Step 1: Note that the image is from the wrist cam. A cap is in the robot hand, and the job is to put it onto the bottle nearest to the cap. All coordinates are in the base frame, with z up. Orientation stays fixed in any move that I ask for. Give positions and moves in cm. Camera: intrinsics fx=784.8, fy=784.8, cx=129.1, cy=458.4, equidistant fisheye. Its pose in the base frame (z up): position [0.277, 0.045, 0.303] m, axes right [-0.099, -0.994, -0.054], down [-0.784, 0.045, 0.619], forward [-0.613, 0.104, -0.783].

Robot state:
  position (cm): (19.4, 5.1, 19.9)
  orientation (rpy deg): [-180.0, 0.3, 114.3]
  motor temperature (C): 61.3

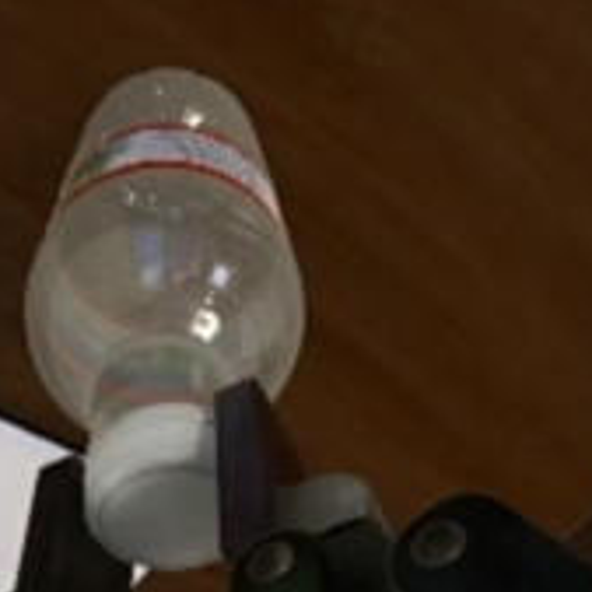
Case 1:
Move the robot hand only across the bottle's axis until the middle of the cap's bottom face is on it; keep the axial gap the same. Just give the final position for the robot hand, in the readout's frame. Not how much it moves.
(19.4, 5.3, 19.9)
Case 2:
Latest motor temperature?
61.3 C
